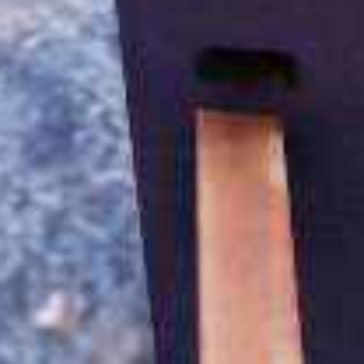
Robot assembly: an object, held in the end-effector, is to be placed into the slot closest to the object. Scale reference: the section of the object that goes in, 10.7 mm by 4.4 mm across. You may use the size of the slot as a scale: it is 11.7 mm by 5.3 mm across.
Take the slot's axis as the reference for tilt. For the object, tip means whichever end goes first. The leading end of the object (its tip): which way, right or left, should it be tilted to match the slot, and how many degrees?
Right, 10°
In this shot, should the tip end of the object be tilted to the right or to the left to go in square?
It should be tilted to the right.
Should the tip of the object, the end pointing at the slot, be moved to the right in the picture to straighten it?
Yes
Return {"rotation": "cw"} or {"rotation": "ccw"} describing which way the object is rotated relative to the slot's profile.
{"rotation": "cw"}
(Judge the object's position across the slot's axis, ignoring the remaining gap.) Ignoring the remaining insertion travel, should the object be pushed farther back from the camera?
No.
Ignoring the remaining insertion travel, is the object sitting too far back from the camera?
Yes.
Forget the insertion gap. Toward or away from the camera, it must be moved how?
Toward the camera
